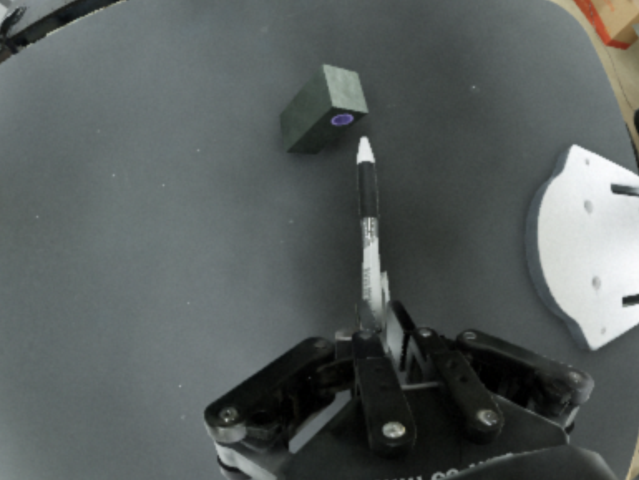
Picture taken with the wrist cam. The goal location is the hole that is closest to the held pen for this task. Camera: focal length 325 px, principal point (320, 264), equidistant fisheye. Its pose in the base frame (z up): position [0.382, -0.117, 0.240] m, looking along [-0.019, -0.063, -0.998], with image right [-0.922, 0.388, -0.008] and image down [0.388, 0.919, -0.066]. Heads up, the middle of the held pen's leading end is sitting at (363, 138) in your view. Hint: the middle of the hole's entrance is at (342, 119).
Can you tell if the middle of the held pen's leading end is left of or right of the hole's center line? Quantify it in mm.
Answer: Right, 10.5 mm
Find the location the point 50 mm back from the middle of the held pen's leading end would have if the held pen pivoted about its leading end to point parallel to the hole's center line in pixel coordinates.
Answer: (381, 215)
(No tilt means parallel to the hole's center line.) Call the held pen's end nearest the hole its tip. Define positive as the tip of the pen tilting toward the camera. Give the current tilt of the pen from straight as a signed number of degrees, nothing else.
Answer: -7.9
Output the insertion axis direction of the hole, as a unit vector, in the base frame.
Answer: [-0.22, -0.98, 0.00]
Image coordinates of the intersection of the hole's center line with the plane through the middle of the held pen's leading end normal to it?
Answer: (347, 143)
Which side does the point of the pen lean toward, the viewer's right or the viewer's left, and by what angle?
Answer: The viewer's right, 7.8°
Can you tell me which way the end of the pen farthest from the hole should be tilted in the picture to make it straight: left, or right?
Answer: Right
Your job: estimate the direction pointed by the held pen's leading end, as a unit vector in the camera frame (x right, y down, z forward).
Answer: [-0.01, -0.98, 0.17]
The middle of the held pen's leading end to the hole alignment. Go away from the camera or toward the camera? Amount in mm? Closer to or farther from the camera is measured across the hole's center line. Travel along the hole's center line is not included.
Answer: Can't tell exactly from this view: probably between 2.0 mm toward and 8.0 mm away. A closer look or another angle would help.
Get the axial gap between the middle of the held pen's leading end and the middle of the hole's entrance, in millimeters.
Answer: 17.5 mm
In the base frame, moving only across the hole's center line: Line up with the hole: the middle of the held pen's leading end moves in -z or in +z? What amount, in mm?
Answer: Hard to tell from this view: probably between 11.0 mm -z and 1.0 mm -z. I'd look again from closer, or from another side.
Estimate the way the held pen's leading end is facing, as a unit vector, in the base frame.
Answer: [-0.37, -0.92, -0.11]
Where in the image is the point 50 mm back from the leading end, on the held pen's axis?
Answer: (369, 214)
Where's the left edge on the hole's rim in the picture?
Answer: (333, 121)
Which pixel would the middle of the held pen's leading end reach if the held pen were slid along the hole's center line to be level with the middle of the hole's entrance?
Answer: (357, 114)
